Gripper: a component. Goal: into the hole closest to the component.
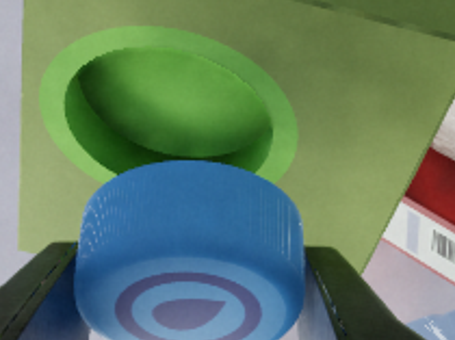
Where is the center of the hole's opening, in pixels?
(168, 125)
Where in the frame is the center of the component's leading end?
(193, 232)
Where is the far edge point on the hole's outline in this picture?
(154, 189)
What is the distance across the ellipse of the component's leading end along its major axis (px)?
221 px
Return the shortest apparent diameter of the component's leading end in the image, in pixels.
131 px
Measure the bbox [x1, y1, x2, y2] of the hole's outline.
[63, 46, 272, 193]
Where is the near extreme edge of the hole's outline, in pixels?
(184, 51)
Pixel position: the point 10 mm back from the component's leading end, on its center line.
(189, 288)
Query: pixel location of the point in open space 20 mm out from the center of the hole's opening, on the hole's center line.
(141, 223)
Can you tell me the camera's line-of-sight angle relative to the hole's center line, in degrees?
49°
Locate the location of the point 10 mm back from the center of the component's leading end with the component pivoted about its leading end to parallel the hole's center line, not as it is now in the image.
(180, 287)
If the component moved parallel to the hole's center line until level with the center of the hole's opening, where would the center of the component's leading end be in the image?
(213, 140)
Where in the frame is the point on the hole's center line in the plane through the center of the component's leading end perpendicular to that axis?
(143, 217)
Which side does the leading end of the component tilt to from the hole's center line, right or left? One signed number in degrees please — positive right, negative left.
-7
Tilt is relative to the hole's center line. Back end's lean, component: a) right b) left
a
